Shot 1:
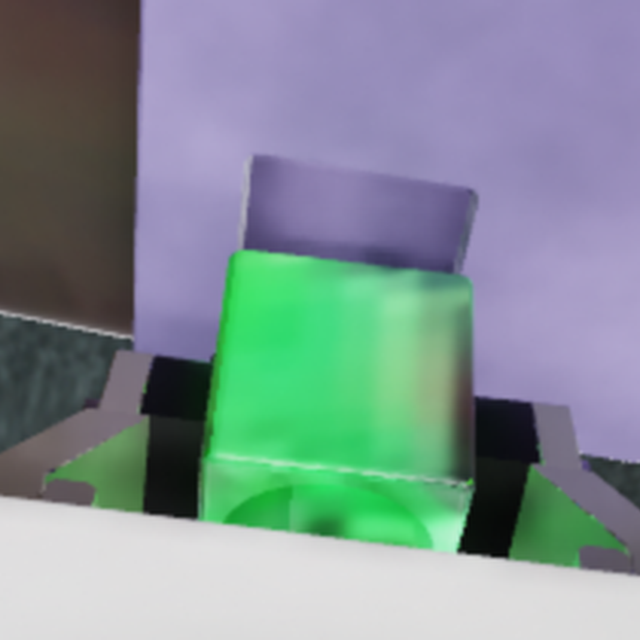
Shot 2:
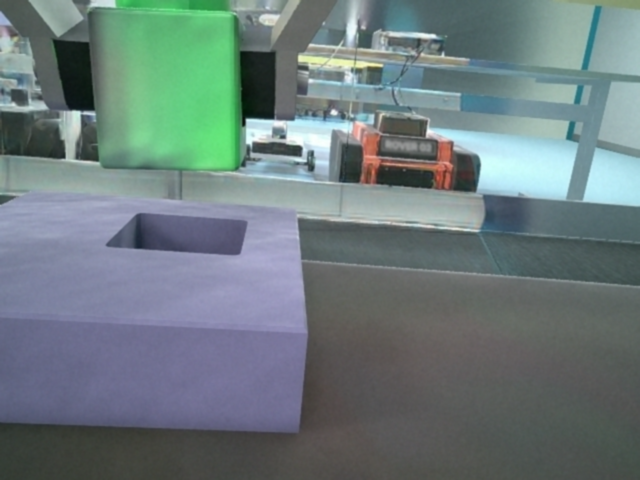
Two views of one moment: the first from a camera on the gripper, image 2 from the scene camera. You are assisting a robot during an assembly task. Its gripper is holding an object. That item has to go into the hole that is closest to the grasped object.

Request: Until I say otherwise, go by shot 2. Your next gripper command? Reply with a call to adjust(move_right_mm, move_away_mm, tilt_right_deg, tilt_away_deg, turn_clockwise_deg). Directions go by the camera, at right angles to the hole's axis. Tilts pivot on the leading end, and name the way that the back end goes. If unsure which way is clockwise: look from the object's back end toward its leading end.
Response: adjust(1.1, 3.4, 3, -2, 1)

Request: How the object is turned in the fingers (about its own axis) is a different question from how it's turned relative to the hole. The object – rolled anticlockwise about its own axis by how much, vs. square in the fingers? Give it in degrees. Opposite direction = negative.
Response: 1

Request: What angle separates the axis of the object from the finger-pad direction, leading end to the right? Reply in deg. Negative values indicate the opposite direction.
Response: 1
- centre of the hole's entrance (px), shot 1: (349, 256)
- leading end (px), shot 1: (340, 339)
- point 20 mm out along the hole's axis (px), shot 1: (334, 356)
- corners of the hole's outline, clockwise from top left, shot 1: (245, 151), (482, 188), (442, 350), (230, 317)
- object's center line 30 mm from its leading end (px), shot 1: (328, 518)
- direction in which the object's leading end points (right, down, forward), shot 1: [0.08, -0.78, 0.62]
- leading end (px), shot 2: (181, 161)
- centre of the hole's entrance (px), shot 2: (184, 232)
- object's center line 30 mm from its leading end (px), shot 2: (175, 37)
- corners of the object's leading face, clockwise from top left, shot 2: (97, 170), (133, 152), (246, 154), (239, 172)
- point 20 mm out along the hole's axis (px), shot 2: (185, 159)
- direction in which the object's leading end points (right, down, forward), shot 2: [-0.03, 0.96, 0.28]
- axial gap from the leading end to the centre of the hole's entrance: 20 mm
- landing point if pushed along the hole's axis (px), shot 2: (180, 235)
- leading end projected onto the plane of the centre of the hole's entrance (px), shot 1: (355, 239)
